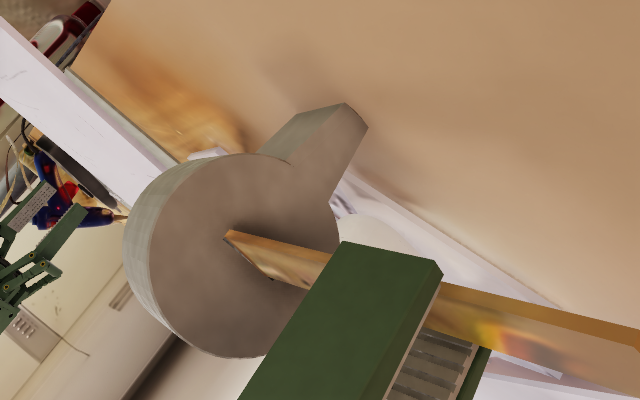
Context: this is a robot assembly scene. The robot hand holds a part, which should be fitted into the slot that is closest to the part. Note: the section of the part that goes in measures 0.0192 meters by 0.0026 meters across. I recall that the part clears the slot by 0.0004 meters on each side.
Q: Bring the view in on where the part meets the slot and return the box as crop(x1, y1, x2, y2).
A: crop(150, 120, 350, 320)
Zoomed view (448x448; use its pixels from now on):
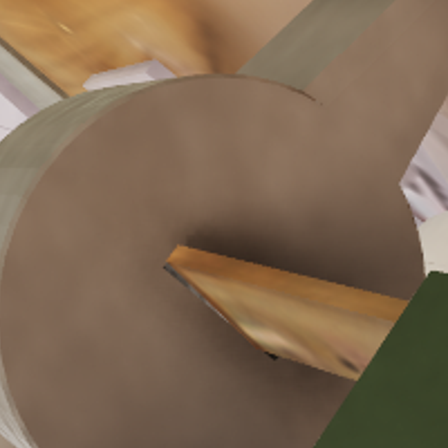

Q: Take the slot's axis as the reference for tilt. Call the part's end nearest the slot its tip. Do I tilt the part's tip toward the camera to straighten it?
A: No.

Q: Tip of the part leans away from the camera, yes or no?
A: No

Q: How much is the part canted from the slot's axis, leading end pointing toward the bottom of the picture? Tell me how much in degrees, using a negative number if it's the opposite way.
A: -1

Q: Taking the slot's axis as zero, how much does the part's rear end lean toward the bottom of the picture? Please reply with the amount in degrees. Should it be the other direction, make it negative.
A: 1

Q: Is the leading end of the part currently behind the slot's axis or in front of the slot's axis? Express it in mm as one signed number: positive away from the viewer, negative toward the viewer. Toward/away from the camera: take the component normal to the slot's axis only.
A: -3.8

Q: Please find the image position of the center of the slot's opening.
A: [228, 305]

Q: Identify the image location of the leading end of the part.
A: [215, 297]

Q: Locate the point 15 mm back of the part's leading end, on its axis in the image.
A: [297, 320]

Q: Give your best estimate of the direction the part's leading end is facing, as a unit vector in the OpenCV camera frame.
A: [-0.72, -0.12, 0.69]

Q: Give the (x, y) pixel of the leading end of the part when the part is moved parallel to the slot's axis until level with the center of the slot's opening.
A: [202, 293]

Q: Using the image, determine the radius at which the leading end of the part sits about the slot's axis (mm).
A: 3.9
